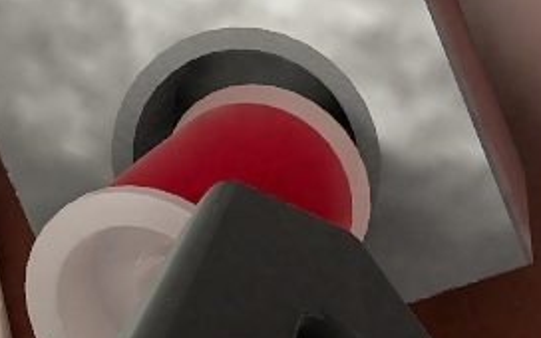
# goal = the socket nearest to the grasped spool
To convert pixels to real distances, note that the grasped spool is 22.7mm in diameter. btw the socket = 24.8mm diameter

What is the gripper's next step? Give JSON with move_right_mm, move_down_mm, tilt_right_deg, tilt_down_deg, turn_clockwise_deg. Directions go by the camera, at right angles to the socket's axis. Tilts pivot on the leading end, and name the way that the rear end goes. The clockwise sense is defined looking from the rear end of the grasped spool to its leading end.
{"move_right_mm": -3.5, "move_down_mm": -1.0, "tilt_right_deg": 11, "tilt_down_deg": -7, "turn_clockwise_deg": 0}
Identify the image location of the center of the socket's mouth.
(244, 162)
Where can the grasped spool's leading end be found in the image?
(268, 185)
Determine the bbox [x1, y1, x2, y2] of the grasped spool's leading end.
[169, 82, 372, 284]
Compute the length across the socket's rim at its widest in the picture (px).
231 px
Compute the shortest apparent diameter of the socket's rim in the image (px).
217 px
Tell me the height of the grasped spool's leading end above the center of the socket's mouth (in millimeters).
4.9 mm
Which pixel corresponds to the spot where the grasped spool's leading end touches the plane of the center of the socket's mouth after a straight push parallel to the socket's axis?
(276, 172)
